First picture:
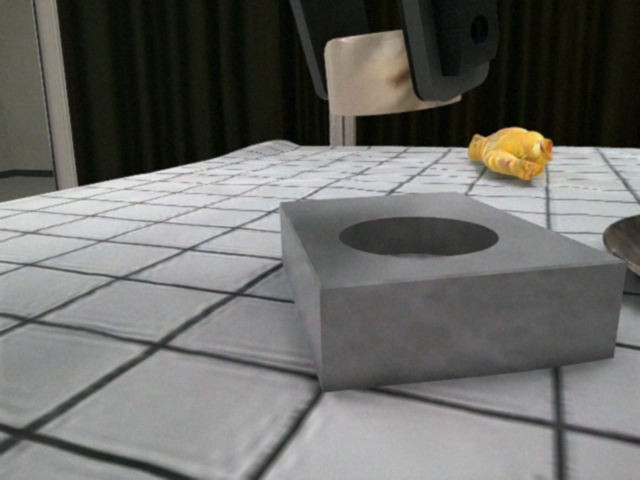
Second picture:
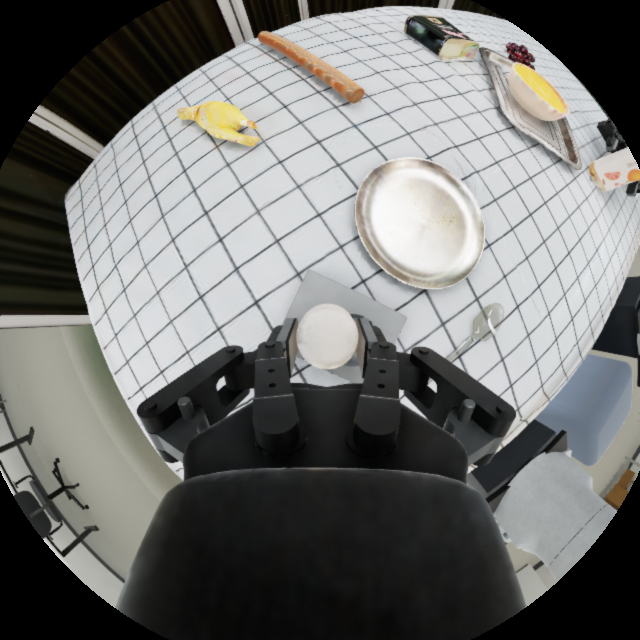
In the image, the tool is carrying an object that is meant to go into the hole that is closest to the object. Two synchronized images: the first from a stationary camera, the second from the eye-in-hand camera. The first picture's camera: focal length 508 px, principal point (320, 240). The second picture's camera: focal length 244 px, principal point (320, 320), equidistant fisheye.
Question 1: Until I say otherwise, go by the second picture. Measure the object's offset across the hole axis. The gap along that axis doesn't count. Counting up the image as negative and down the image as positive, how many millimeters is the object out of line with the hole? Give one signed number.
-10.0 mm
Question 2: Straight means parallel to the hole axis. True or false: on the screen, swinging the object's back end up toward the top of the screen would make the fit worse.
False
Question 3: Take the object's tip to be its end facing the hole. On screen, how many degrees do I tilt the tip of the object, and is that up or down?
7°, down
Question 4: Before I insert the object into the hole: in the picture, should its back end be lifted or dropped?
Lifted
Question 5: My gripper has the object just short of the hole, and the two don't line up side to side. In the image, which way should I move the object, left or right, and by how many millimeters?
Right, 20.1 mm
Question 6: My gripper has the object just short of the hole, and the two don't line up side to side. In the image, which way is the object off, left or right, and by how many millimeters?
Left, 20.1 mm
